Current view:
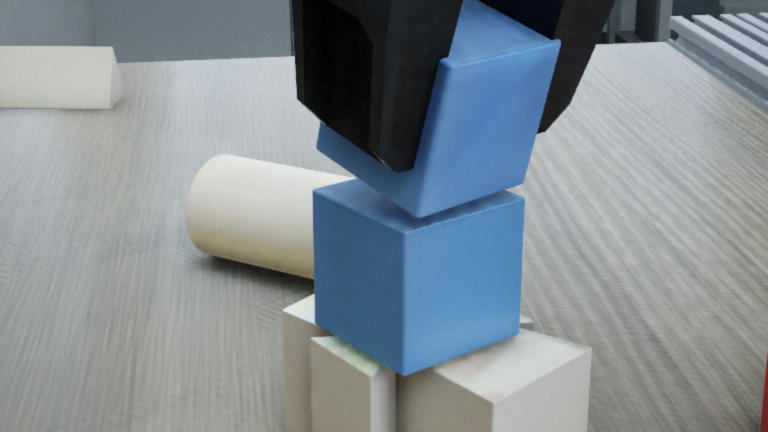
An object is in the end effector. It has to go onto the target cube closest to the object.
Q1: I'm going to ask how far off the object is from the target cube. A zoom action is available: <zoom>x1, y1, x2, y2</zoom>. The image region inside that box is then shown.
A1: <zoom>260, 0, 650, 390</zoom>
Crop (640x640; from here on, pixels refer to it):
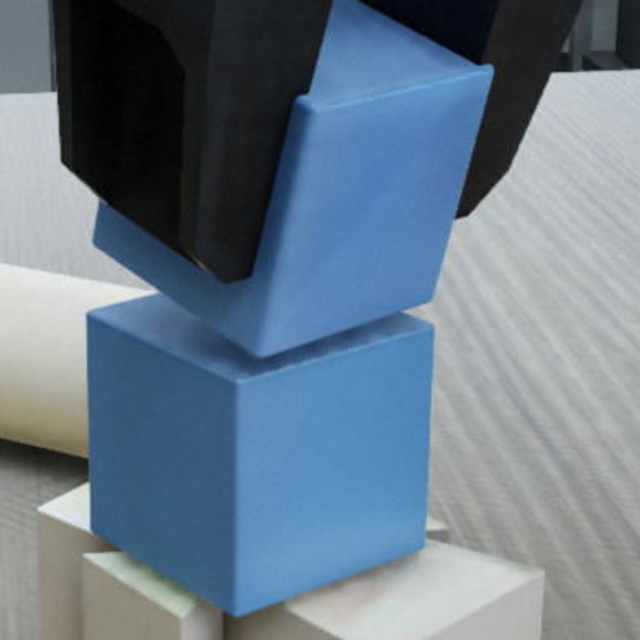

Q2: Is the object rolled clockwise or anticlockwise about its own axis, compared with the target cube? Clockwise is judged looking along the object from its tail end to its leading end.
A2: anticlockwise

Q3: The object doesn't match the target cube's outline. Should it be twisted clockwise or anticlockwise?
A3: clockwise

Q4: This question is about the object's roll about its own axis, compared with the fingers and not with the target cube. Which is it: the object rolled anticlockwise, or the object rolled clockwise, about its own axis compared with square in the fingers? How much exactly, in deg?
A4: anticlockwise, 1.2 deg

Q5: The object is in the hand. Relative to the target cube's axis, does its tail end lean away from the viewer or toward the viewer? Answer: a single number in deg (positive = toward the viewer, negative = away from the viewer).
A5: 9.6

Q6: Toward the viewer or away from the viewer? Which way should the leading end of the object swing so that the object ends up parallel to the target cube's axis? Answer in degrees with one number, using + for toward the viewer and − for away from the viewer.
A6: 9.6

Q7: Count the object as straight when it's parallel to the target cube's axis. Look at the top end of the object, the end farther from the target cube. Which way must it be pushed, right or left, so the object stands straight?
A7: Left

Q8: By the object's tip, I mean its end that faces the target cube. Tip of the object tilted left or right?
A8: Left

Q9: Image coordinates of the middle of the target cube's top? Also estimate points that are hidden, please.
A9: (258, 315)

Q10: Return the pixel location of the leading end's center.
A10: (262, 273)

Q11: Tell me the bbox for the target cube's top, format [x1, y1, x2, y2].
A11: [81, 260, 439, 379]

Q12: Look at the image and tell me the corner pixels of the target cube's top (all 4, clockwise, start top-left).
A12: (81, 310), (277, 260), (439, 320), (237, 379)

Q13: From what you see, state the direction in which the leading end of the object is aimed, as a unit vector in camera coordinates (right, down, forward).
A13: [-0.18, 0.85, 0.50]

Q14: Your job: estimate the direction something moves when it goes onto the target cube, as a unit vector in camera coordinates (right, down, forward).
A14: [0.01, 0.94, 0.35]

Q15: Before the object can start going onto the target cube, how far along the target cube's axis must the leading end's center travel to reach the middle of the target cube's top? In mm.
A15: 5.1 mm

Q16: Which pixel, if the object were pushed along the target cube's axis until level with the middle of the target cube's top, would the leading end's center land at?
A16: (262, 314)

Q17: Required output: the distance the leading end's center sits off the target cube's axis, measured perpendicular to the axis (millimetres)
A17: 0.5 mm
